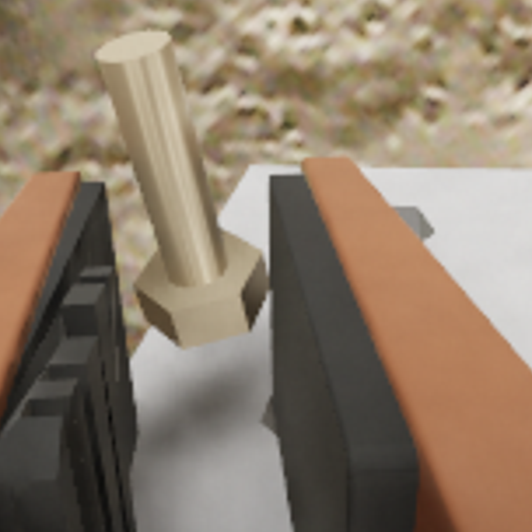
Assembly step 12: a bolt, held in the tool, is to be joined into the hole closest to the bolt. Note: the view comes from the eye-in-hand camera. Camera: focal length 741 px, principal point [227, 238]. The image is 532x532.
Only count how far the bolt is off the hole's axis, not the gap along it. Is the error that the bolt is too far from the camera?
Yes
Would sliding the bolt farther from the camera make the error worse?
Yes
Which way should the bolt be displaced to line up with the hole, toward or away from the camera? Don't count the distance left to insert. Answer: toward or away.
toward
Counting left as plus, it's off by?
9 mm
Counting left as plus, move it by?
-9 mm
